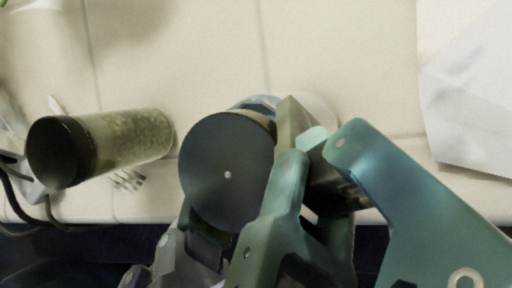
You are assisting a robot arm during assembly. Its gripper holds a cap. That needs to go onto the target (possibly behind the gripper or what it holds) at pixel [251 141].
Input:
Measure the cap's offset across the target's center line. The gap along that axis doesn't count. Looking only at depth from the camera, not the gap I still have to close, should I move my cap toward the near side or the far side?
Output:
Toward the far side.

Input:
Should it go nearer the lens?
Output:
No

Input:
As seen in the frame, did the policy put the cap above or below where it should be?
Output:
Below

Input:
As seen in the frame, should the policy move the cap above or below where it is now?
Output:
Above
